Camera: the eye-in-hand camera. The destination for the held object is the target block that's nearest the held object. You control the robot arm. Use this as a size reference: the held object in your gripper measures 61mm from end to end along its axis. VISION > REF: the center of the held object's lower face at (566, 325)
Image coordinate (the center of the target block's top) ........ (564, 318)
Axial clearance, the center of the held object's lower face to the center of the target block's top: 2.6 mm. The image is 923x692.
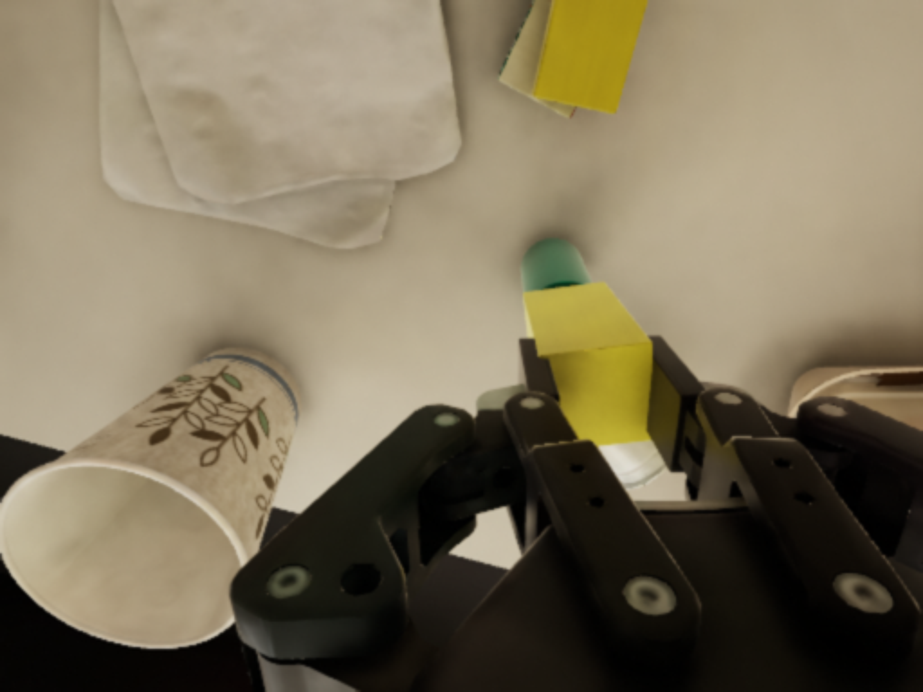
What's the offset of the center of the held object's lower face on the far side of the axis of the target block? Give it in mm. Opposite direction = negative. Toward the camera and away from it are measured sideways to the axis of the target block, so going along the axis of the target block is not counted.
+1.6
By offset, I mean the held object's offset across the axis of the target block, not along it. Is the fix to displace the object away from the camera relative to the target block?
No
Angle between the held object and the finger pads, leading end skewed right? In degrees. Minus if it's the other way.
+1
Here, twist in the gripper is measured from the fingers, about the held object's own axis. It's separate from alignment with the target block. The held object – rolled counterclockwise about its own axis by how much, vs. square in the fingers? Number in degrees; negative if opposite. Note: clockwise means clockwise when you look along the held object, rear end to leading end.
+7
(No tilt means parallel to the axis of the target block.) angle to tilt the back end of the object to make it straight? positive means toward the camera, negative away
-4°
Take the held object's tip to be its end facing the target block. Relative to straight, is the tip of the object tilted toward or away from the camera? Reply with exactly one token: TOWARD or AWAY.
AWAY
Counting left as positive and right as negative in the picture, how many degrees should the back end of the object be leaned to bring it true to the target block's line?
3°
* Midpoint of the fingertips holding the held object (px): (585, 369)
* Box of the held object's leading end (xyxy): [522, 281, 609, 366]
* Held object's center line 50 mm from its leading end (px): (591, 382)
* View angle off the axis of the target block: 24 degrees
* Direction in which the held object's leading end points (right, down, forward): [0.03, -0.36, 0.93]
